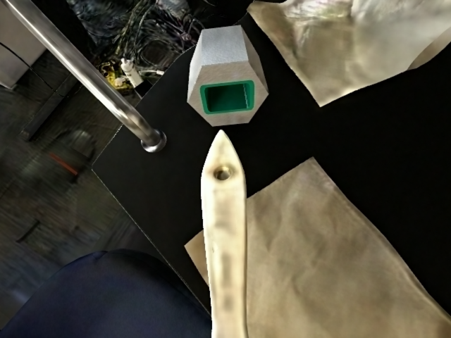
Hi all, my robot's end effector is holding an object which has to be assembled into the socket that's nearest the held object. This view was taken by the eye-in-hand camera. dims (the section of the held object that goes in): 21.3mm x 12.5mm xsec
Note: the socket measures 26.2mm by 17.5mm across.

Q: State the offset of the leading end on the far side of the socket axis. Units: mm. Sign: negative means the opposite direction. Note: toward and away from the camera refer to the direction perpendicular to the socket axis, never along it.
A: 9.4
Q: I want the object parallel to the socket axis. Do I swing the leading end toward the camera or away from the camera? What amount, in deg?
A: away, 1 degree
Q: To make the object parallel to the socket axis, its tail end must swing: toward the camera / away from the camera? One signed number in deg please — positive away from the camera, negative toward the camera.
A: -1
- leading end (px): (221, 136)
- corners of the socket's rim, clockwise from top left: (203, 87), (250, 82), (249, 108), (208, 112)
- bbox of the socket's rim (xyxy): [203, 82, 250, 112]
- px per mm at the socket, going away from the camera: 1.4
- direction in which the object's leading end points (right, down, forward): [-0.05, -0.82, 0.57]
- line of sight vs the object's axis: 47 degrees
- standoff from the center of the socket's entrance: 21.6 mm
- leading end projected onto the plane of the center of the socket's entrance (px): (220, 111)
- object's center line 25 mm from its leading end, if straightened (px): (224, 172)
